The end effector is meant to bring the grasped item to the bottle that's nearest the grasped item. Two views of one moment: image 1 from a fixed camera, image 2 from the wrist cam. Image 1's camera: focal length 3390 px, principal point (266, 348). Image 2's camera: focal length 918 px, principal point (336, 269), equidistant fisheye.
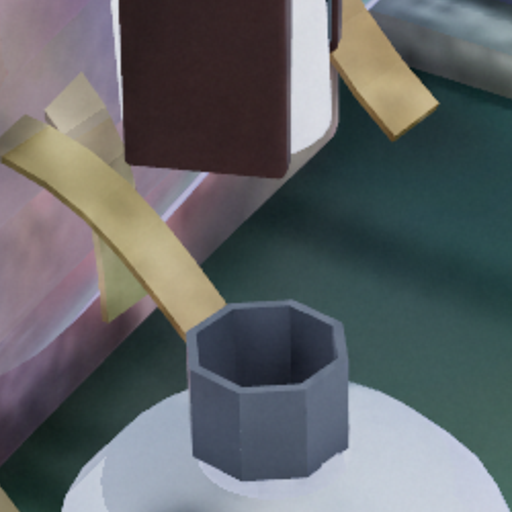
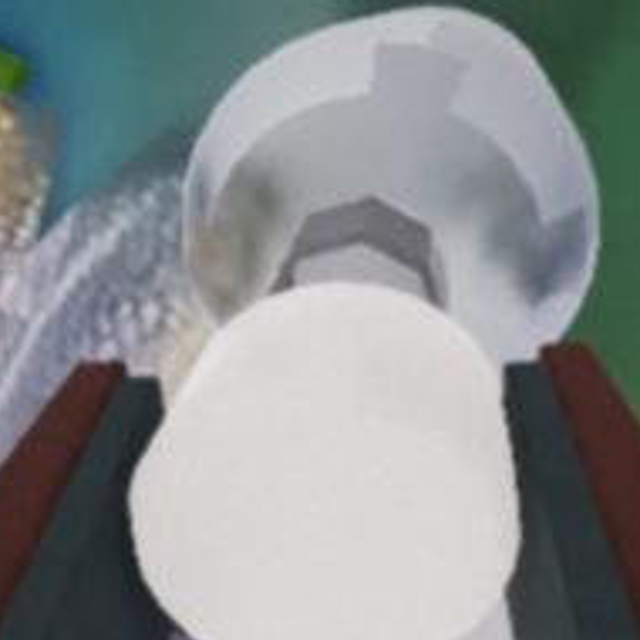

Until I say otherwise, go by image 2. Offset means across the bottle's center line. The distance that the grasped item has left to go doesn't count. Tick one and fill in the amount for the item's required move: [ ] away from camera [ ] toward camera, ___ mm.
Away from camera, 5.6 mm
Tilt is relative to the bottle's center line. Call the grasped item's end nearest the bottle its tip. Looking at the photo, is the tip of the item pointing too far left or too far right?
It's pointing too far left.
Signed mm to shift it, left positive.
1.1 mm
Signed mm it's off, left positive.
-1.1 mm
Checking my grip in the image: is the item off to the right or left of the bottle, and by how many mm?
Right, 1.1 mm
